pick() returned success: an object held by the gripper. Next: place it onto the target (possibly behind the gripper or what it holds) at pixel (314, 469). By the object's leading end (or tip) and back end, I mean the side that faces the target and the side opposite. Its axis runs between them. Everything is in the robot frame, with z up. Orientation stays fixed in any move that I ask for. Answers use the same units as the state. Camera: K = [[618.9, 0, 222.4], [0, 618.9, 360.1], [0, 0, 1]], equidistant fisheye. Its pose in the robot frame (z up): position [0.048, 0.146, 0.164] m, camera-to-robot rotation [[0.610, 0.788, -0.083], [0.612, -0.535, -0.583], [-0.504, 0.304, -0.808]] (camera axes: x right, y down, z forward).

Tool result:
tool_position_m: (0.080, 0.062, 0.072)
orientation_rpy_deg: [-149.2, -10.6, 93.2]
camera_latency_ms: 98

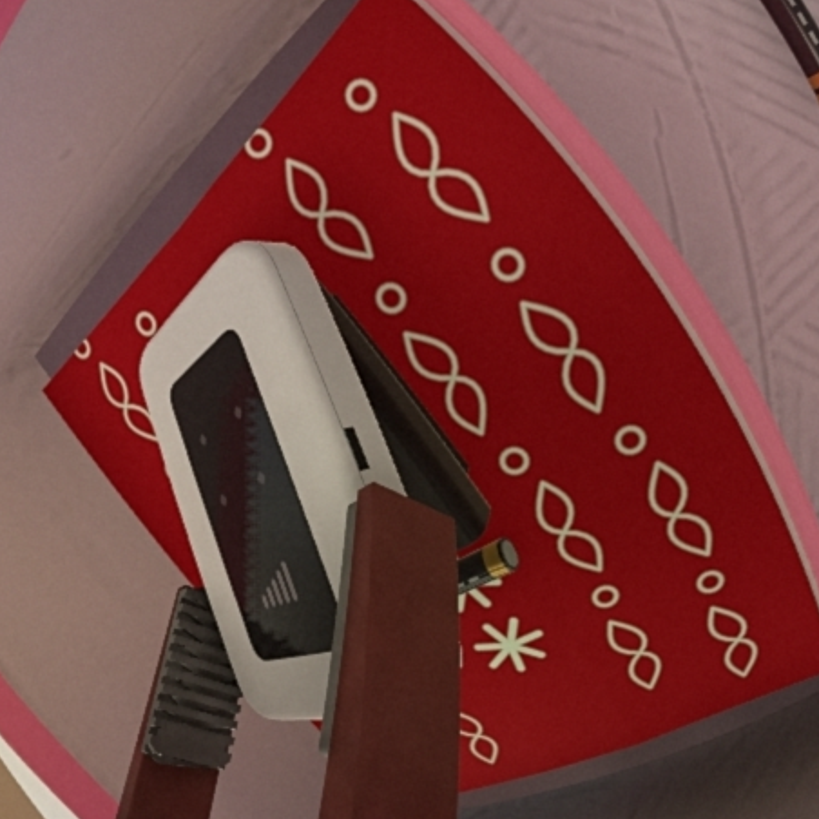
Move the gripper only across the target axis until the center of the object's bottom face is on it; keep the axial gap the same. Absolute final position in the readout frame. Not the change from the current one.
(0.082, 0.050, 0.072)
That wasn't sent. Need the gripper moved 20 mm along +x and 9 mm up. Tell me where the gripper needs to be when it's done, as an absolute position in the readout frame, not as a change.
(0.100, 0.062, 0.081)
